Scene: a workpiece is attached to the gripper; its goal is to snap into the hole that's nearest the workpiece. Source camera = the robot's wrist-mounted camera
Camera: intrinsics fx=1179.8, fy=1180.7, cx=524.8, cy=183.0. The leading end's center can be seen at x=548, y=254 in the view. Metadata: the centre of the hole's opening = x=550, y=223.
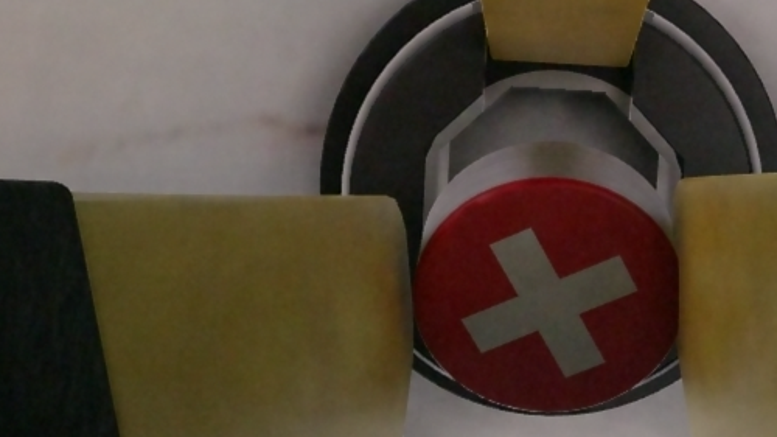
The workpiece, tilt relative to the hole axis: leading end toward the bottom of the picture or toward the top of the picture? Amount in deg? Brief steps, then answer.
Leading end at x=548, y=254
10 mm back along its center line: x=548, y=318
If it were straight, that would be at x=547, y=277
The difference has a component of 42.6 px toward the bottom of the picture
At about 12.53 px/mm, that's 42.6 / 12.53 = 3.4 mm
Its tail end leans asin(3.4 / 10) = 20° that way, so its leading end points toward the top of the picture
Answer: 20° up
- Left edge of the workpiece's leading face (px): x=421, y=254
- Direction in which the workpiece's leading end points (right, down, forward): [0.02, -0.45, 0.89]
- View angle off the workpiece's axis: 30°
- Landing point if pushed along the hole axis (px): x=550, y=223
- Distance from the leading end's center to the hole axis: 0.0 mm
